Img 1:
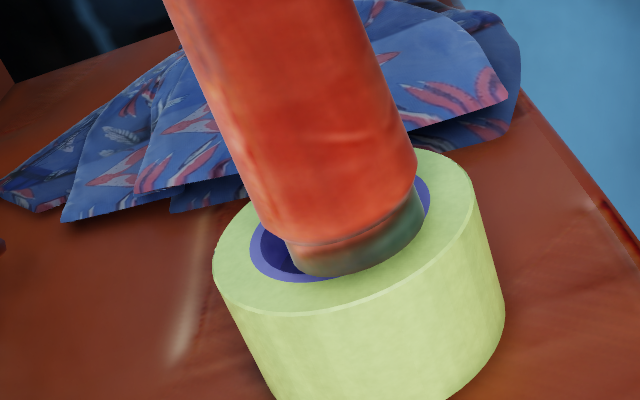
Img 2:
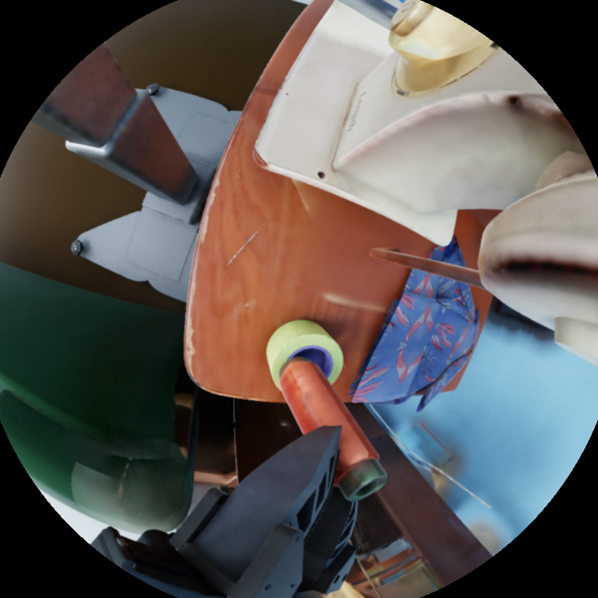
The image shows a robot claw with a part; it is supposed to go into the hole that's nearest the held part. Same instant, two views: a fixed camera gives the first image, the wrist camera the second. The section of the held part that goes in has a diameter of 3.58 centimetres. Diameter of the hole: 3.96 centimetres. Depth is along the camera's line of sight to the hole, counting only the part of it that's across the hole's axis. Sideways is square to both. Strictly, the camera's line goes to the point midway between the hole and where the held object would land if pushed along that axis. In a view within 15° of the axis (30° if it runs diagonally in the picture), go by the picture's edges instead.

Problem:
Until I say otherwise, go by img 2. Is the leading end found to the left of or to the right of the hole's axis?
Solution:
Left

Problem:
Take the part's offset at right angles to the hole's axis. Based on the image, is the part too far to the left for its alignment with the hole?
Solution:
Yes

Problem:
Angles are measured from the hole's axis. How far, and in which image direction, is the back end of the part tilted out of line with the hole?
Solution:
4° to the right

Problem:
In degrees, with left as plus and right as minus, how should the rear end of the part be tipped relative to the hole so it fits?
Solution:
+4°

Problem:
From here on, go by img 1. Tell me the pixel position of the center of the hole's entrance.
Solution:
(337, 219)

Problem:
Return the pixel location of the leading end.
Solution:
(356, 232)

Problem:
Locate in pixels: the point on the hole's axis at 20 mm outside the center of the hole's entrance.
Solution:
(310, 148)

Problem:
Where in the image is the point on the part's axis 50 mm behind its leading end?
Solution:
(270, 26)

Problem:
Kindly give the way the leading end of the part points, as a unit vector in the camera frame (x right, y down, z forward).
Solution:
[0.36, 0.82, 0.45]

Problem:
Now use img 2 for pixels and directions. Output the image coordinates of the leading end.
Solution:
(297, 373)

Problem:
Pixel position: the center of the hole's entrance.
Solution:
(309, 368)

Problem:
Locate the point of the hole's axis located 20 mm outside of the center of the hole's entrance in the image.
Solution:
(316, 381)

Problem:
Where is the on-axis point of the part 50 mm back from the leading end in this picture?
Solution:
(319, 409)

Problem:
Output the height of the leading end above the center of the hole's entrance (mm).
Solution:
1.8 mm

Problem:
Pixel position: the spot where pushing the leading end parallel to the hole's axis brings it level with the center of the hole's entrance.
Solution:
(296, 372)

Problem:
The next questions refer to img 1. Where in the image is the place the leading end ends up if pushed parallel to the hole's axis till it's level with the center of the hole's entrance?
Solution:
(359, 238)

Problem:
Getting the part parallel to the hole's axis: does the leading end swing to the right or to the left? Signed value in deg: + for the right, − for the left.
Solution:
-2

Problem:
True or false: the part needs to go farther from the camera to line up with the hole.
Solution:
True

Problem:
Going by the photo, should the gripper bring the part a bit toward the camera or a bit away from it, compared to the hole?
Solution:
A bit away from the camera, 10.9 mm.
